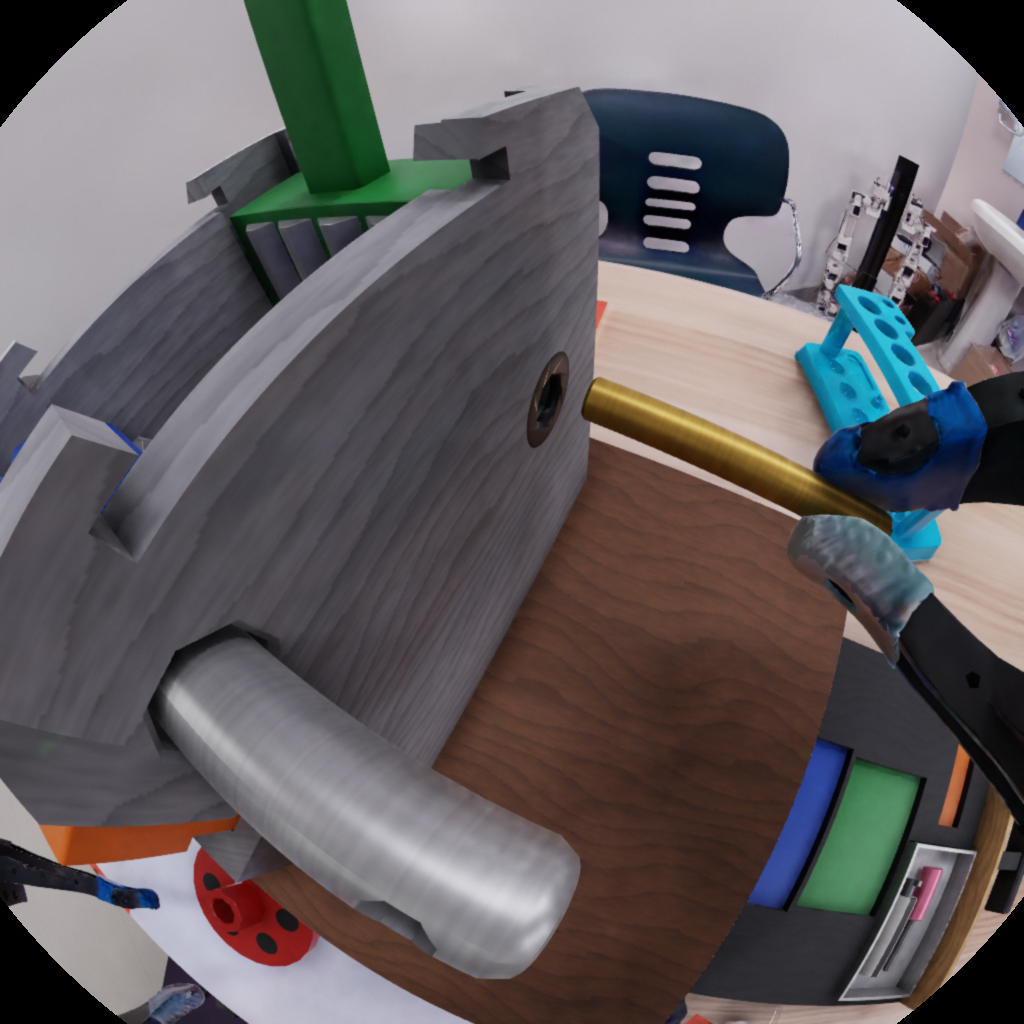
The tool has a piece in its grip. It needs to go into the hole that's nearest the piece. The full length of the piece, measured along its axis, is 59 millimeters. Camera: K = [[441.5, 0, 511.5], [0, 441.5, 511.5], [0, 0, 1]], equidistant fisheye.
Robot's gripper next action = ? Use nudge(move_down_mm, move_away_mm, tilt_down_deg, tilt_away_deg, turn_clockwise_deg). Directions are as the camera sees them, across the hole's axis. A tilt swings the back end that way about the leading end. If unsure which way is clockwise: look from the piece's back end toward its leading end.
nudge(2.8, -0.3, -2, -3, 0)
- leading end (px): (588, 396)
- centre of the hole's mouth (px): (548, 399)
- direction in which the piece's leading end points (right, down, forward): [-0.88, -0.40, 0.25]
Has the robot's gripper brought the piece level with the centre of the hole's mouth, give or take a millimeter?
no
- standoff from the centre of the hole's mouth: 6.7 mm
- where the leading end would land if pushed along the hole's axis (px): (554, 385)
